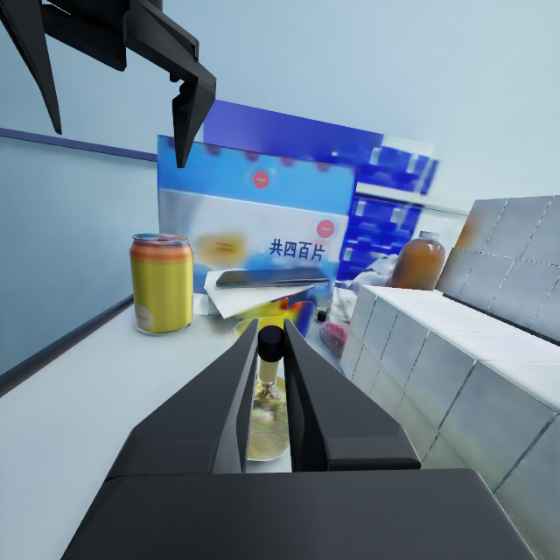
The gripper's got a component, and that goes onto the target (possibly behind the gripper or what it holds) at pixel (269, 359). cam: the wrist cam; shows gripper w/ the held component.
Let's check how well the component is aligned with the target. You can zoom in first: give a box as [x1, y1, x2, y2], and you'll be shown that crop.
[210, 320, 310, 420]
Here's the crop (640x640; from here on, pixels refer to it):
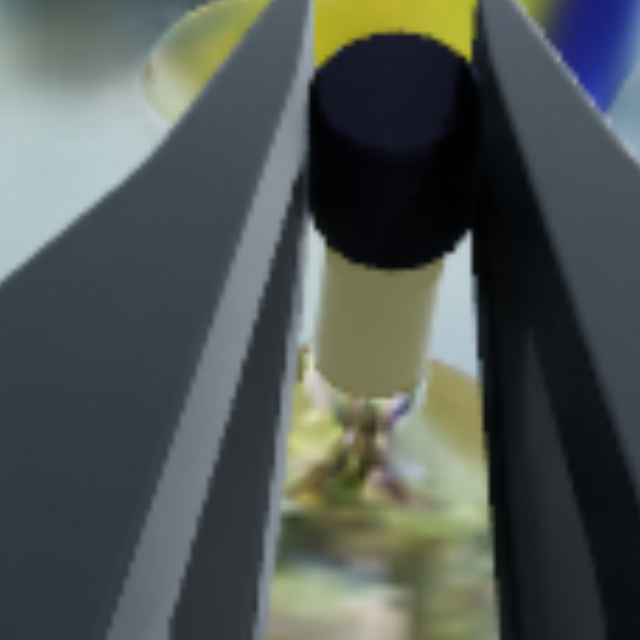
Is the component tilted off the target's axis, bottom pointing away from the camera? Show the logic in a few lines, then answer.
Bottom at x=394, y=200
10 mm back along its center line: x=396, y=121
If it were straight, that would be at x=408, y=103
The difference has a component of 15.8 px towards the camera
At about 6.8 px/mm, that's 15.8 / 6.8 = 2.3 mm
Its top leans asin(2.3 / 10) = 13° that way, so its bottom points away from the camera
Answer: Yes
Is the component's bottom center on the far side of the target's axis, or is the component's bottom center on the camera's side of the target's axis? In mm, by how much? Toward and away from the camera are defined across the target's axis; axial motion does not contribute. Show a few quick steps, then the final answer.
Bottom at x=394, y=200, target at x=384, y=252
Gap along the axis ≈ 9.7 mm
Pushed straight on, it lands at x=380, y=290
Its miss has a component of 38.1 px towards the camera
Scale that way ≈ 7.55 px/mm
Offset = 38.1 / 7.55 = 5.0 mm
Answer: 5.0 mm to the camera's side
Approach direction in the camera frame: [-0.14, 0.94, 0.30]
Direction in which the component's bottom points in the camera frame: [-0.04, 0.86, 0.51]
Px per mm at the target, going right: 10.6
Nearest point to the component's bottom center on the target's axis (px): x=397, y=165
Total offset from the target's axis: 5.0 mm
